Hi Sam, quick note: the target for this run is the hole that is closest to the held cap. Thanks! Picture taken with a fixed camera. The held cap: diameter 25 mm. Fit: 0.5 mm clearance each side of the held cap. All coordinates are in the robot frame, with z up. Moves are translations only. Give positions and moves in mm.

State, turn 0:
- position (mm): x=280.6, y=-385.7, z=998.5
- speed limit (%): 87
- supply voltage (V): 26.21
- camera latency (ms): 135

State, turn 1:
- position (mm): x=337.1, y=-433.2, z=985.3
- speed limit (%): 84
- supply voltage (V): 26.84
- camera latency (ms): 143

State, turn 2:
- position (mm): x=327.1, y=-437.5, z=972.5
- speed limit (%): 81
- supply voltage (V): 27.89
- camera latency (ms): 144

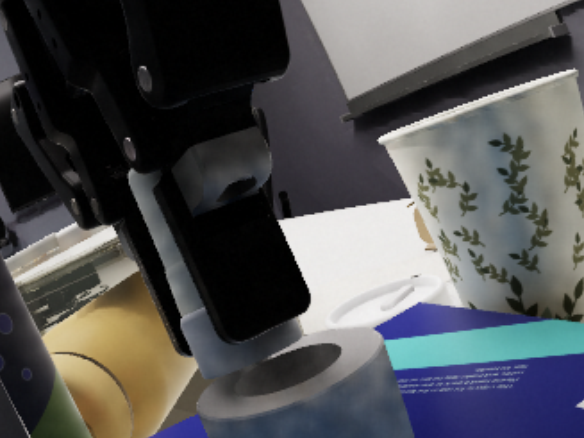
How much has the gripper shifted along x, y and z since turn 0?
x=46.5, y=-51.8, z=-26.0
